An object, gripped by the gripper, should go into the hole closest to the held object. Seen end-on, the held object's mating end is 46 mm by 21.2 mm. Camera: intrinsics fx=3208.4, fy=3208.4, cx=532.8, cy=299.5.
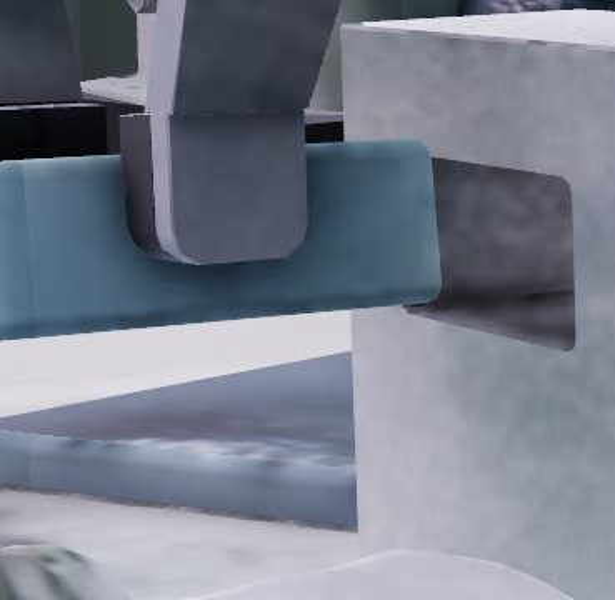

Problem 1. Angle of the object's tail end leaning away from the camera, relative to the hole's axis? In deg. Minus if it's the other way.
-2
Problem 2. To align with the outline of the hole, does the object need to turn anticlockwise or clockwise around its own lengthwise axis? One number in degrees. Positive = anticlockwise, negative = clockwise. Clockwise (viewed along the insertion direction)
-8
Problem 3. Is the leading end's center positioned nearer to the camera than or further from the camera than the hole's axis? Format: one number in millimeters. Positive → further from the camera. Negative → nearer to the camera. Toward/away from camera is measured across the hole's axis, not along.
4.3
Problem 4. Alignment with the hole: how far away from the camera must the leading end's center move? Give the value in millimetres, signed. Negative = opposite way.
-4.3
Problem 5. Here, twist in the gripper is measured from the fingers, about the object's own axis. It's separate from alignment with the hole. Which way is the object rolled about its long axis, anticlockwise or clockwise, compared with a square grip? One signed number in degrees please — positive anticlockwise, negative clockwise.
5
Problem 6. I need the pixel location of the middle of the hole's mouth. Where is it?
(481, 248)
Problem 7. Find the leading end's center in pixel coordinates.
(363, 225)
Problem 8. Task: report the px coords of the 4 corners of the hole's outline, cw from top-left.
(395, 151), (571, 177), (576, 354), (400, 312)
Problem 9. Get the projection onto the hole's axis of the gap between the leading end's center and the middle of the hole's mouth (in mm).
15.3 mm
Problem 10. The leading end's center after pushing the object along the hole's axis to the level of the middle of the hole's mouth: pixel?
(463, 215)
